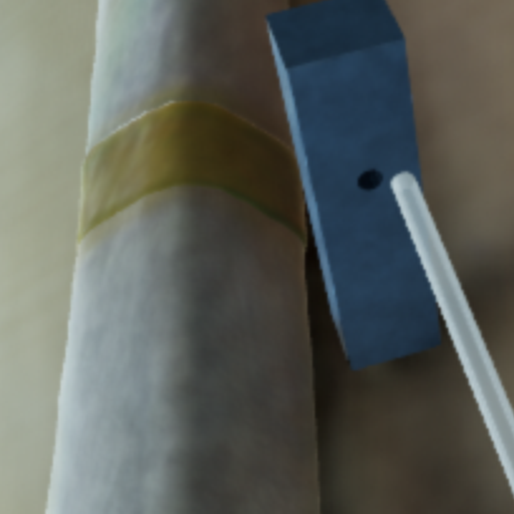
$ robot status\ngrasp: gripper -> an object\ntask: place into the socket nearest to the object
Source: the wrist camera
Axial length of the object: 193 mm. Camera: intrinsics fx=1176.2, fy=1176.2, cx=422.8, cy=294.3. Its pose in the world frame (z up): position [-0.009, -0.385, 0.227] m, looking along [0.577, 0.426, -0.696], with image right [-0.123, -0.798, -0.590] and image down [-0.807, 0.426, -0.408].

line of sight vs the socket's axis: 43°
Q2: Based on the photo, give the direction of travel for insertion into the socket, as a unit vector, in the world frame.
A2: [0.98, 0.21, 0.00]
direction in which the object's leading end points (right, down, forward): [-0.28, -0.71, 0.65]
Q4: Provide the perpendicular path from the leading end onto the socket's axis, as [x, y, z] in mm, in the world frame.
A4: [-1.8, 8.0, -0.6]
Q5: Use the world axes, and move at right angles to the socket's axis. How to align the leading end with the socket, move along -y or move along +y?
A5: +y
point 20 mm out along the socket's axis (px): (391, 232)
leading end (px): (403, 181)
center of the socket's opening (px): (370, 180)
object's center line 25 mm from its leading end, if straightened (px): (433, 250)
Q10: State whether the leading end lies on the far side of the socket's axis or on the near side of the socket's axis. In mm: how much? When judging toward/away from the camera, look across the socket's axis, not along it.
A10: 4 mm to the near side
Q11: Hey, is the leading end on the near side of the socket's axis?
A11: yes
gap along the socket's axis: 9 mm
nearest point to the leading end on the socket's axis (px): (379, 203)
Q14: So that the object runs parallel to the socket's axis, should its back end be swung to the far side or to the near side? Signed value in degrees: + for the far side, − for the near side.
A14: -1
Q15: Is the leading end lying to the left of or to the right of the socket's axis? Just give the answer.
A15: right
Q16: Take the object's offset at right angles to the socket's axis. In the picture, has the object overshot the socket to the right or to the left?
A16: It has overshot to the right.
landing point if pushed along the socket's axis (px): (393, 158)
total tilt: 1°
